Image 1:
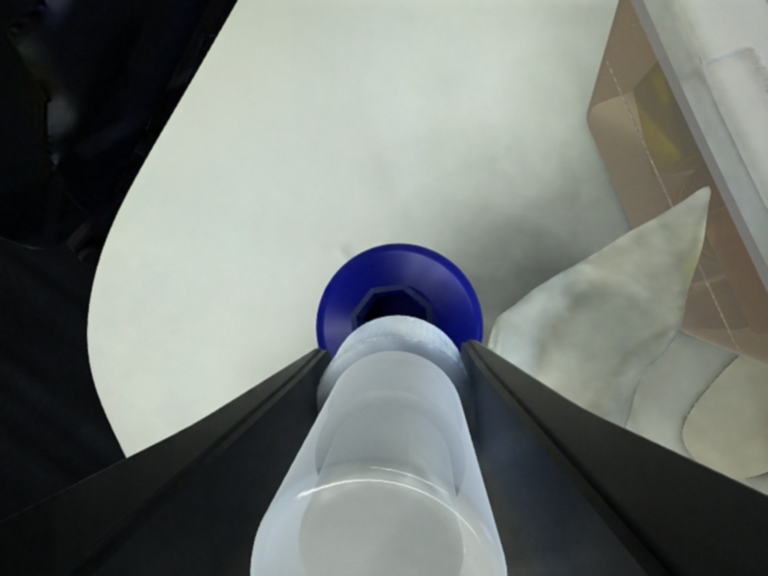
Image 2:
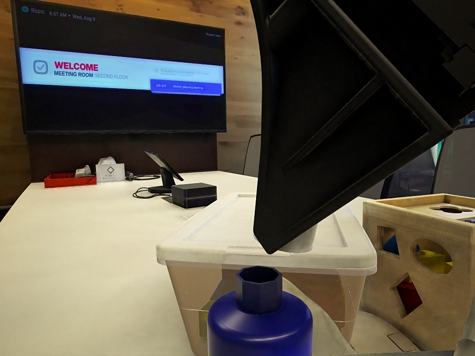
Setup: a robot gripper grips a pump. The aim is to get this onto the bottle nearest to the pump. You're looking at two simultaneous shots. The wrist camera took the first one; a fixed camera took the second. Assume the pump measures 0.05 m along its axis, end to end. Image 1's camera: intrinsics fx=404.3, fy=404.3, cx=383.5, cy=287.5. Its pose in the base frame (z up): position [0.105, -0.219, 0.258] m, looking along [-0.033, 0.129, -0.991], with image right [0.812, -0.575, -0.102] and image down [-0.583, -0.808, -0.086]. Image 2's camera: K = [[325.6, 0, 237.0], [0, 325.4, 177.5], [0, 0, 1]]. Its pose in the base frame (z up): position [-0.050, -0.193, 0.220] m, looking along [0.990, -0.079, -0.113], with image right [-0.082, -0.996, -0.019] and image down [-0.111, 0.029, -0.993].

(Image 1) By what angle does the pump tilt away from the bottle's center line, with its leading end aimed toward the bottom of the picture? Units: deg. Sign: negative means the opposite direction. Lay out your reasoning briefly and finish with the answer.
Leading end at [398, 382]
30 mm back along its center line: [389, 459]
If it were straight, that would be at [382, 415]
The difference has a component of 45.2 px toward the bottom of the picture
At about 7.84 px/mm, that's 45.2 / 7.84 = 5.8 mm
Its tail end leans asin(5.8 / 30) = 11° that way, so its leading end points toward the top of the picture
Answer: -11
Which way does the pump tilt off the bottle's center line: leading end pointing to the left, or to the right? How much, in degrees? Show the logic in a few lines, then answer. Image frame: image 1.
Leading end at [398, 382]
30 mm back along its center line: [389, 459]
If it were straight, that would be at [382, 415]
The difference has a component of 6.3 px to the right
At about 7.6 px/mm, that's 6.3 / 7.6 = 0.8 mm
Its tail end leans asin(0.8 / 30) = 2° that way, so its leading end points to the left
Answer: left, 2 deg
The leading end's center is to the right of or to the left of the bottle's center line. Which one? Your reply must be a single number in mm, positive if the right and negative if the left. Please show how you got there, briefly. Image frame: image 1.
Leading end at [398, 382], bottle at [392, 326]
Gap along the axis ≈ 17.7 mm
Pushed straight on, it lands at [403, 371]
Its miss has a component of 10.5 px to the right
Scale that way ≈ 4.0 px/mm
Offset = 10.5 / 4.0 = 2.6 mm
Answer: +2.6
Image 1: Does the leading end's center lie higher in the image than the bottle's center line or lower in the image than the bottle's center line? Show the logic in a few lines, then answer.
Leading end at [398, 382], bottle at [392, 326]
Gap along the axis ≈ 17.7 mm
Pushed straight on, it lands at [403, 371]
Its miss has a component of 45.4 px toward the bottom of the picture
Scale that way ≈ 4.04 px/mm
Offset = 45.4 / 4.04 = 11.2 mm
Answer: lower
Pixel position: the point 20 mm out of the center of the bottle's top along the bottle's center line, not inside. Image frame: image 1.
[384, 327]
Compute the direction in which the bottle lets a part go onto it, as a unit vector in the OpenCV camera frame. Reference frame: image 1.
[0.10, 0.09, 0.99]
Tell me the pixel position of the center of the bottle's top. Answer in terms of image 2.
[258, 274]
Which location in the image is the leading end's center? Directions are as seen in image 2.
[282, 240]
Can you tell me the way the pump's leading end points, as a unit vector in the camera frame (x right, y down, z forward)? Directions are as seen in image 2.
[-0.16, 0.97, 0.18]
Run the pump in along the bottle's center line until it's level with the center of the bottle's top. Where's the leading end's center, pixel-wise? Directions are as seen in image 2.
[282, 276]
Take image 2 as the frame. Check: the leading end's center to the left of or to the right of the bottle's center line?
right
